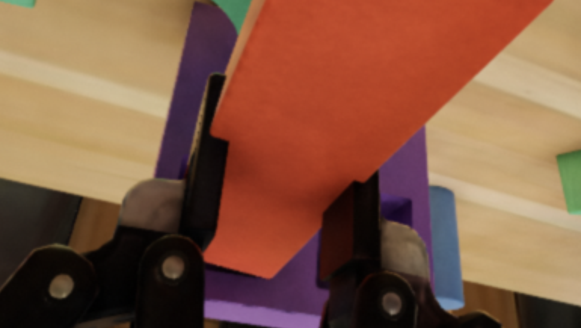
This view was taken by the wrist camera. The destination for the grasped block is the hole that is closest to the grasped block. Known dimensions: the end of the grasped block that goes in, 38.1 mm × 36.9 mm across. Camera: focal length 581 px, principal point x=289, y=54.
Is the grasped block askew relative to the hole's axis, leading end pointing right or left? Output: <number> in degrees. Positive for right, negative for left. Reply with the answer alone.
+1
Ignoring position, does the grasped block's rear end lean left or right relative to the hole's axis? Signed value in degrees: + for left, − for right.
+1
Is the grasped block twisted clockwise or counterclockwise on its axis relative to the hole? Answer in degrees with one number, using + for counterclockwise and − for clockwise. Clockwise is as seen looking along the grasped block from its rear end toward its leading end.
-6
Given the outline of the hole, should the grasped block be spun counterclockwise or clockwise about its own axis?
Counterclockwise
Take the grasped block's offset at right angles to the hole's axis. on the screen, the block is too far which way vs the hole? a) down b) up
a
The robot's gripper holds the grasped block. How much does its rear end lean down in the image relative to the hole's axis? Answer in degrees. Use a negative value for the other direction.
-1
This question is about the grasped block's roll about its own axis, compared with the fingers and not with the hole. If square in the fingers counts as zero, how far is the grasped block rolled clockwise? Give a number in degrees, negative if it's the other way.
+6
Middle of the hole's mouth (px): x=226, y=214
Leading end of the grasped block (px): x=232, y=212
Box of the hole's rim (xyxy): [160, 152, 282, 280]
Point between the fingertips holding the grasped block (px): x=287, y=104
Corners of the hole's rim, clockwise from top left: x=183, y=152, x=282, y=172, x=272, y=280, x=160, y=262
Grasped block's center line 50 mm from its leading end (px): x=269, y=153
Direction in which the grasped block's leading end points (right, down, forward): [-0.29, 0.55, 0.79]
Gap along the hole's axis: 11.8 mm
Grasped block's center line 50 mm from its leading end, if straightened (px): x=270, y=157
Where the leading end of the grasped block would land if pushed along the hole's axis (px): x=225, y=222
